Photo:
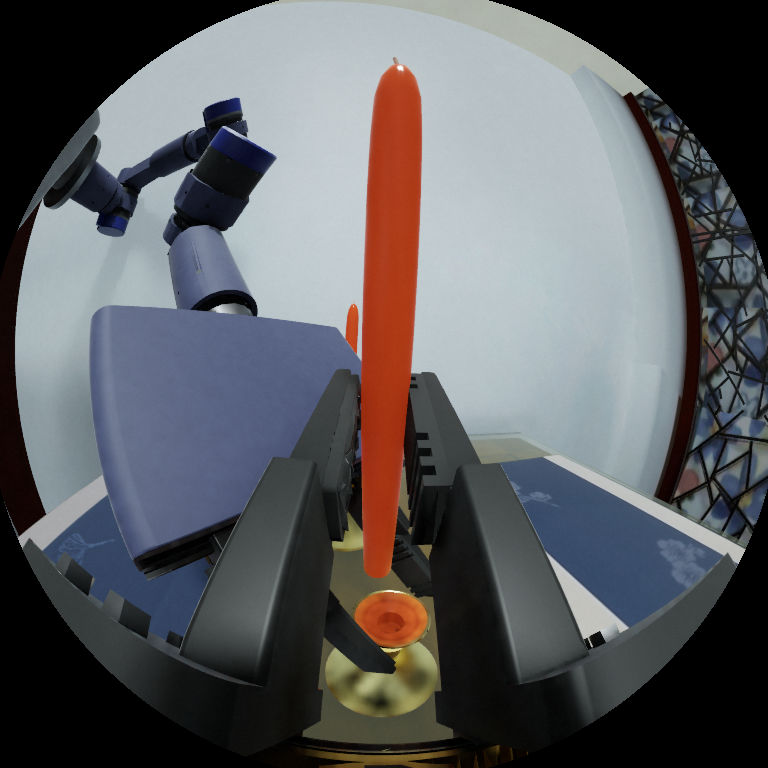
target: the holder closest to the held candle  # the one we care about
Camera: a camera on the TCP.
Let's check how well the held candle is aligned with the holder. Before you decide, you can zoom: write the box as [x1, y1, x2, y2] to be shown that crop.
[290, 470, 480, 660]
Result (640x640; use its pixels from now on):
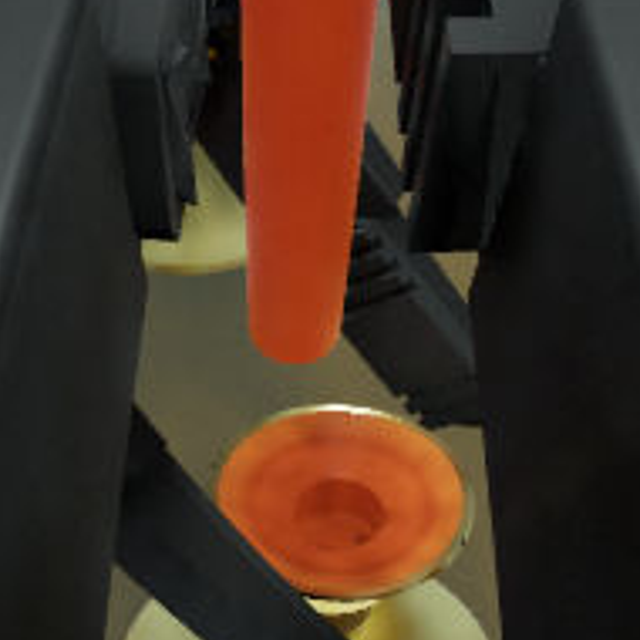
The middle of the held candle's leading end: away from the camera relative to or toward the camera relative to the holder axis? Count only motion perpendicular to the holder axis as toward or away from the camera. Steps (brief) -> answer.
Leading end at [294, 328], holder at [341, 493]
Gap along the axis ≈ 20.8 mm
Pushed straight in, it lands at [286, 423]
Its miss has a component of 64.2 px away from the camera
Scale that way ≈ 5.34 px/mm
Offset = 64.2 / 5.34 = 12.0 mm
So: away
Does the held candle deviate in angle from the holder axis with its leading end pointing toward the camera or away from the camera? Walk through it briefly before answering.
If it were straight, the held candle would be seen about 45° from end-on
It's seen about 27° from end-on
Its top leans 45 - 27 = 18° toward the camera, so its leading end points away from the camera
So: away
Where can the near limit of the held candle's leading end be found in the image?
[289, 367]
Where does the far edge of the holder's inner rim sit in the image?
[348, 412]
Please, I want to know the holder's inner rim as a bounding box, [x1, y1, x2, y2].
[222, 412, 458, 585]
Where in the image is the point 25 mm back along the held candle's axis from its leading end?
[299, 230]
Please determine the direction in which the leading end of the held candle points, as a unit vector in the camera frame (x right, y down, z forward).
[-0.04, 0.91, 0.42]
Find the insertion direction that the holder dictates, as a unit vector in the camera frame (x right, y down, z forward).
[-0.07, 0.99, 0.12]
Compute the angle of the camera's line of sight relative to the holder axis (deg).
35°
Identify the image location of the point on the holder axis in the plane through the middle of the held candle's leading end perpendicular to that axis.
[355, 401]
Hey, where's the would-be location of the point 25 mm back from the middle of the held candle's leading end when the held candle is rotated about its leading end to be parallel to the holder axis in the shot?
[306, 181]
